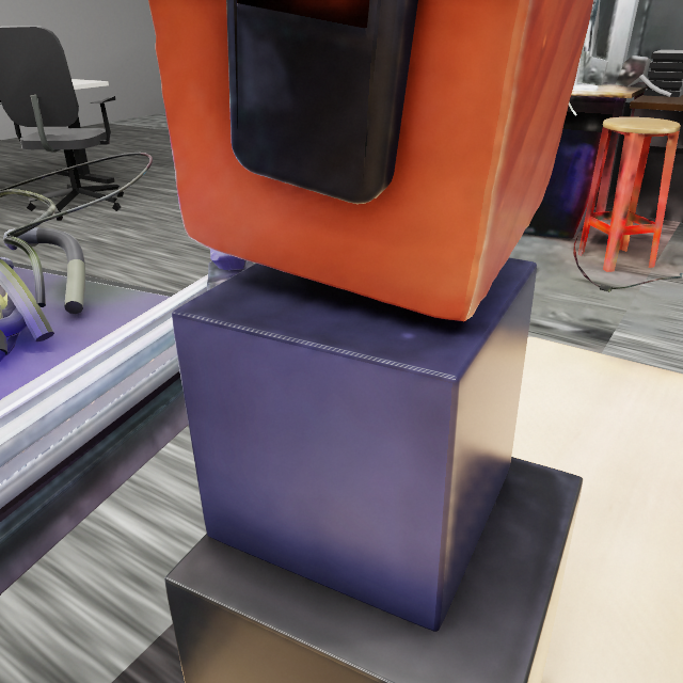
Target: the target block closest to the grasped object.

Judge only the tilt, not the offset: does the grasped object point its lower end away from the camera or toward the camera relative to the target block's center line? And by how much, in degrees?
Away, 11°

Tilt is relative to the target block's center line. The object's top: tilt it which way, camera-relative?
Away from the camera.

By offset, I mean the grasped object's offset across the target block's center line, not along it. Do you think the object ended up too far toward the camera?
No

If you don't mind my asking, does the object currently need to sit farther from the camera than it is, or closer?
closer

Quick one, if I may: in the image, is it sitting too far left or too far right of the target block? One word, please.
right

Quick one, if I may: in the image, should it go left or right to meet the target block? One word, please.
left

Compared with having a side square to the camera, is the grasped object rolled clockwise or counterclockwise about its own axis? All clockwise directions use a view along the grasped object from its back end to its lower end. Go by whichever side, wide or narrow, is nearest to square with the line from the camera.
Clockwise

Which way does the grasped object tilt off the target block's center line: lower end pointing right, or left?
Left

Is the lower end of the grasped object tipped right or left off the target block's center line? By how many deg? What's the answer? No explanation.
Left, 3°

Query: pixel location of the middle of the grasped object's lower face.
x=378, y=218

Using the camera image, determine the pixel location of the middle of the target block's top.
x=368, y=283

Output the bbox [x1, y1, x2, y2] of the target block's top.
[169, 228, 539, 378]

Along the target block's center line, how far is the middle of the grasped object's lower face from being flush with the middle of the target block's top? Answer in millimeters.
9.1 mm

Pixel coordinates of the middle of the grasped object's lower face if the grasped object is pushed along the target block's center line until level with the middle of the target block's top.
x=378, y=264

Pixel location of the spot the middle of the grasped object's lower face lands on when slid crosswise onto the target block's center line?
x=369, y=234
